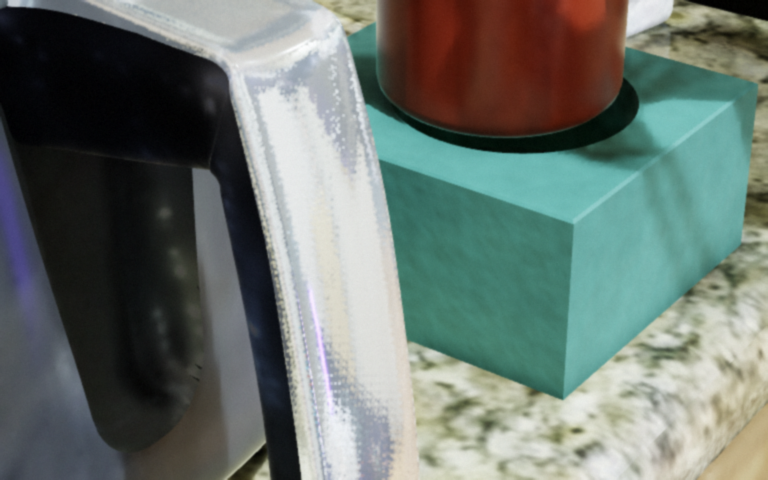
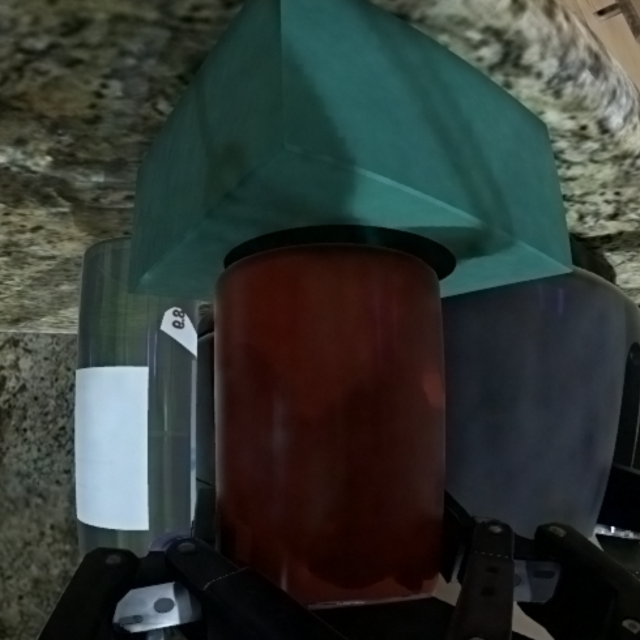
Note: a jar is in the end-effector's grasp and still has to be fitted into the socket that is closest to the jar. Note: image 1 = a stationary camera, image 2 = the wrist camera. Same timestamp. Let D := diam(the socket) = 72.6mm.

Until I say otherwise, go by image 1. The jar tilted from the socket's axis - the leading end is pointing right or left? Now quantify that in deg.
0.0 degrees
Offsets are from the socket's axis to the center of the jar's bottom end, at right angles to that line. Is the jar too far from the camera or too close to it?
Too far from the camera, by 4.0 mm.
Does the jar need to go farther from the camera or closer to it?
Closer to the camera, by 4.0 mm.
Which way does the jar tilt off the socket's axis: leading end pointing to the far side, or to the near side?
Far side
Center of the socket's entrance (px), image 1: x=514, y=97
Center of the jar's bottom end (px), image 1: x=498, y=86
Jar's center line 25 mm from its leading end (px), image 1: x=501, y=7
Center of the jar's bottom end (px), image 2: x=326, y=276
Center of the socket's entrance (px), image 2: x=340, y=268
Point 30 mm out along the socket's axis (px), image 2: x=341, y=362
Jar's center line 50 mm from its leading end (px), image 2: x=330, y=432
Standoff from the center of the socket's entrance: 1.5 mm
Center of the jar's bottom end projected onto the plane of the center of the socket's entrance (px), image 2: x=326, y=272
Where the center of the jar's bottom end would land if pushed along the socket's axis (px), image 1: x=498, y=90
